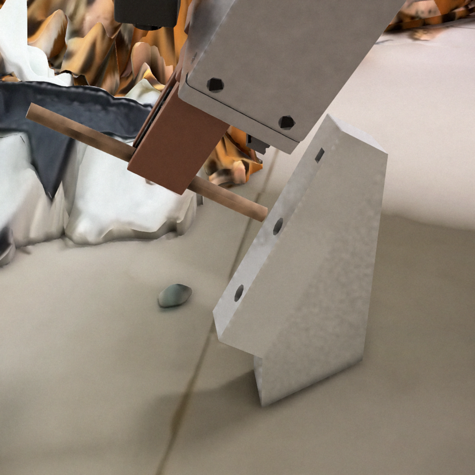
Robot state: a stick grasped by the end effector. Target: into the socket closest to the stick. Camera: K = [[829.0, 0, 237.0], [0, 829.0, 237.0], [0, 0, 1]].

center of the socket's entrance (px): (278, 226)
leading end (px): (264, 215)
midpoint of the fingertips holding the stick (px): (158, 167)
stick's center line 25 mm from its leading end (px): (216, 193)
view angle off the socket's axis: 70°
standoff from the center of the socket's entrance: 9.1 mm
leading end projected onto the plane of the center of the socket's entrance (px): (280, 222)
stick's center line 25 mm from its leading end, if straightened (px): (216, 193)
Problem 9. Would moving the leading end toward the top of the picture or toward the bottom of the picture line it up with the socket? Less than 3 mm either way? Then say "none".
none
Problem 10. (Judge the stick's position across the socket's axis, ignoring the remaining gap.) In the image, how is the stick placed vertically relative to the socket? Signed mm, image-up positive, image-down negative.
+2.1 mm
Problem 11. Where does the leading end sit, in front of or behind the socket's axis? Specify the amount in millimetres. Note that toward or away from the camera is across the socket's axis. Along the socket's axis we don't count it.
in front, 1.4 mm
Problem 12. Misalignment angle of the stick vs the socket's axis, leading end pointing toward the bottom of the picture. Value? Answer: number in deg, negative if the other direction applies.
-1
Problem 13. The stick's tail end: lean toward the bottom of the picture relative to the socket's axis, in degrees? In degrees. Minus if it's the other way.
1
